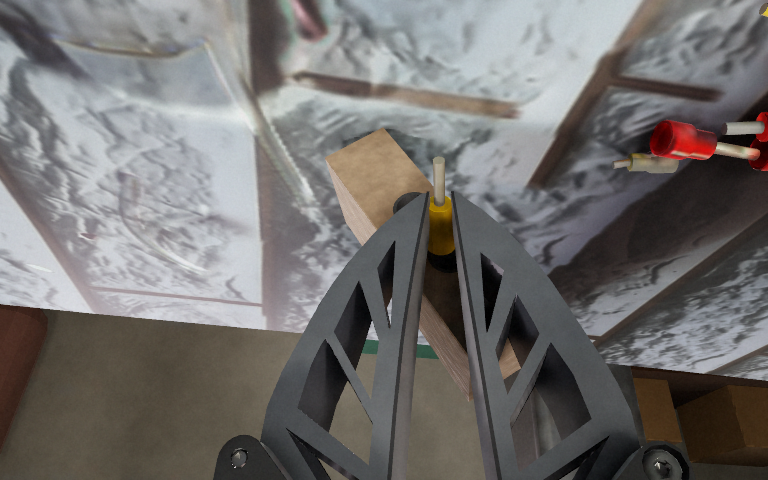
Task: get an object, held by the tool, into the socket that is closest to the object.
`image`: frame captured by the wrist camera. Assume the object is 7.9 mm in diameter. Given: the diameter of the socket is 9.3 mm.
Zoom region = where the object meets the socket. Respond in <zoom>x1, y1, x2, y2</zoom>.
<zoom>360, 140, 530, 310</zoom>
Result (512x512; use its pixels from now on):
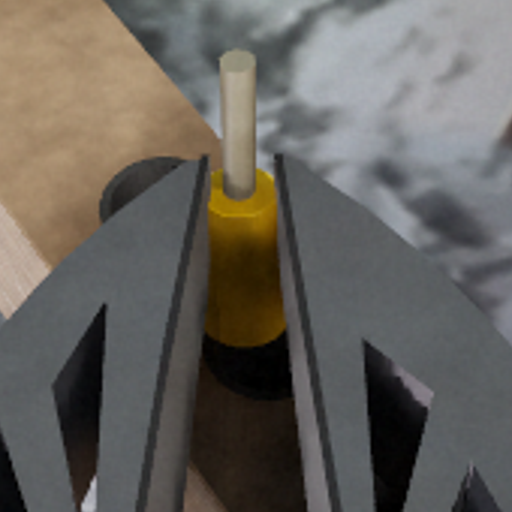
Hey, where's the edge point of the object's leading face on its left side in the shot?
[197, 315]
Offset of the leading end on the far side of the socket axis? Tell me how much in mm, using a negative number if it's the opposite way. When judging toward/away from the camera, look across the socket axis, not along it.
+2
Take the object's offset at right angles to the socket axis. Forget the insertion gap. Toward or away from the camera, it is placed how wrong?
Too far away from the camera
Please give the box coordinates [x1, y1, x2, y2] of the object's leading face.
[197, 278, 292, 349]
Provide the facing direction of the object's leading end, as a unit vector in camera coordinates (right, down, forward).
[0.11, 0.66, 0.74]
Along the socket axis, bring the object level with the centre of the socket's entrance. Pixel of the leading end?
[245, 327]
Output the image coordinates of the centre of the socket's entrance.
[268, 342]
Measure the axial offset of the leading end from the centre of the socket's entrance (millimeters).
2 mm
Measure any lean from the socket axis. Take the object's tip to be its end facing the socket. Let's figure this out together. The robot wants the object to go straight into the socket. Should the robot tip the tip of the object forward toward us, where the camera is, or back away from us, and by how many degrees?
Back away from us, 9 degrees.
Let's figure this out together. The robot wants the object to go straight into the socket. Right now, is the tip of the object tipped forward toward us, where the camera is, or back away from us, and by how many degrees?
Forward toward us, 9 degrees.
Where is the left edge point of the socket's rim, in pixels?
[212, 345]
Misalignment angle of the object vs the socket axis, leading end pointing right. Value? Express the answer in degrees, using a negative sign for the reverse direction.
-1
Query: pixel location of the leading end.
[244, 313]
